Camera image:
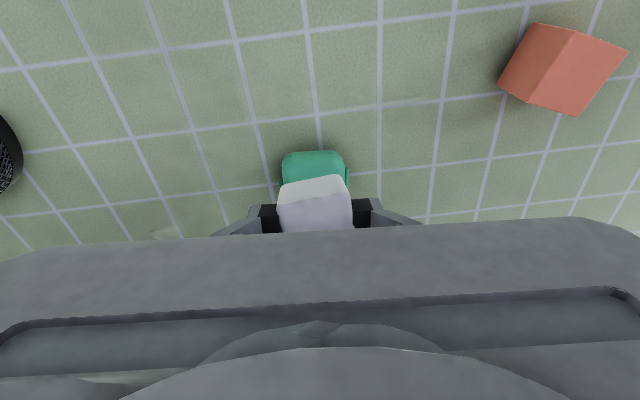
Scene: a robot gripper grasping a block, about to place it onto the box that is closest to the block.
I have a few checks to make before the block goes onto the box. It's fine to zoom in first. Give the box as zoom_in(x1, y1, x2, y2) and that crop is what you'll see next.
zoom_in(210, 70, 420, 280)
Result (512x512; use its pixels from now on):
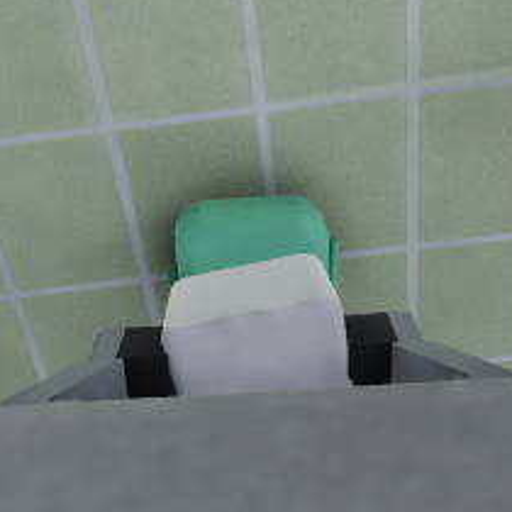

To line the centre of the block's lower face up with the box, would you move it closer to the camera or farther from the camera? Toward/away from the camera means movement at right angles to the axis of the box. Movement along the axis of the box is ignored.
farther

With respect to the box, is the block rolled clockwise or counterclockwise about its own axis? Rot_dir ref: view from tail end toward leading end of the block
counterclockwise

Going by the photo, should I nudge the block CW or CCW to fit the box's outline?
Nudge it 9° CW.

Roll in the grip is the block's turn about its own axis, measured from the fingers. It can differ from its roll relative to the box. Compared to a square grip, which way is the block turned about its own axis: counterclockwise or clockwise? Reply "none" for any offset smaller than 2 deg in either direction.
counterclockwise

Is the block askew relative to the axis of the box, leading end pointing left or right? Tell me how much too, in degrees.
right, 1 deg

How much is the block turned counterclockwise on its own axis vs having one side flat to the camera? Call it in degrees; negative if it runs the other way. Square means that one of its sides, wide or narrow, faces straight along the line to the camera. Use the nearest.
10

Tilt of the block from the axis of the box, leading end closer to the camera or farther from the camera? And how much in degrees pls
farther, 11 deg

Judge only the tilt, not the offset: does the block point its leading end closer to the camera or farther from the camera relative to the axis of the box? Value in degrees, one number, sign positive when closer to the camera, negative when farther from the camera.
-11
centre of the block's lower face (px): (257, 329)
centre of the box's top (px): (257, 303)
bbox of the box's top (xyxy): [182, 224, 323, 373]
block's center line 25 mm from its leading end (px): (259, 386)
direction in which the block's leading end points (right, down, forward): [-0.03, -0.43, 0.90]
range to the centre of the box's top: 21.0 cm
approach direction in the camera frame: [-0.06, -0.59, 0.80]
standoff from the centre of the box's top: 32.3 mm
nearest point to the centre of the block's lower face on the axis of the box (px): (264, 382)
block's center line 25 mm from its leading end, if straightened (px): (264, 406)
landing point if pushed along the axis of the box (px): (251, 253)
